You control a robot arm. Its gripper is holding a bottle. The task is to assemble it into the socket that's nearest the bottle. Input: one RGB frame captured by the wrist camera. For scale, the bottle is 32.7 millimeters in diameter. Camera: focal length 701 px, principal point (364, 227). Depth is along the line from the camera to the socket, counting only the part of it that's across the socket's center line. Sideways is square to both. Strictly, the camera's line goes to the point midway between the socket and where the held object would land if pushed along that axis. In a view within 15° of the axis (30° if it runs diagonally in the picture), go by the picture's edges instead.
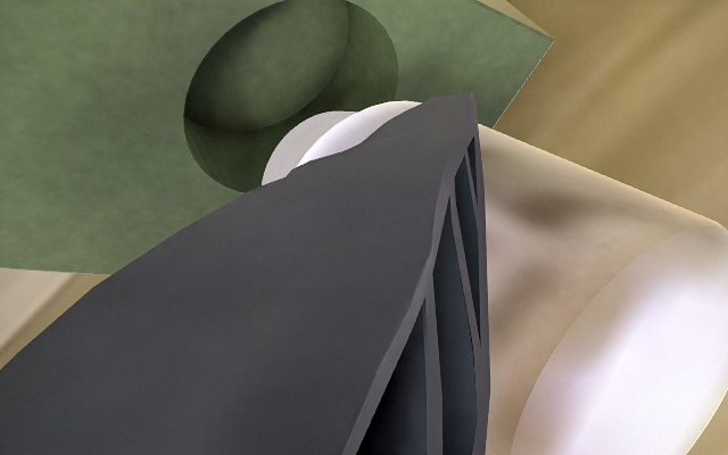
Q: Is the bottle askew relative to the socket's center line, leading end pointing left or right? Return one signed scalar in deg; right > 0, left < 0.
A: -14

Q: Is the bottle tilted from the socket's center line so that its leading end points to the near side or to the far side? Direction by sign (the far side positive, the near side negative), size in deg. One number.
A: 12

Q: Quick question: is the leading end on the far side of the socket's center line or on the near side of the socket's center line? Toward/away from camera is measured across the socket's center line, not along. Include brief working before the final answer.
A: Leading end at (328, 183), socket at (297, 105)
Gap along the axis ≈ 16.8 mm
Pushed straight in, it lands at (285, 120)
Its miss has a component of 5.8 px to the far side
Scale that way ≈ 4.75 px/mm
Offset = 5.8 / 4.75 = 1.2 mm
Answer: Far side

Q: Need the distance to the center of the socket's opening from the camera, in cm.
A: 11.5 cm

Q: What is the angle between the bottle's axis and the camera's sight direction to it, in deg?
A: 37

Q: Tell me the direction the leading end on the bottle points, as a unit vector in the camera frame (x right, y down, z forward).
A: [-0.54, -0.39, 0.75]

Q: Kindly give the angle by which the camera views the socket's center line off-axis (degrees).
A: 41

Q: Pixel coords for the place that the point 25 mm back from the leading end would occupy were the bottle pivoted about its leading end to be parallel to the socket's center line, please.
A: (409, 304)

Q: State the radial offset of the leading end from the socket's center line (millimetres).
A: 3.1
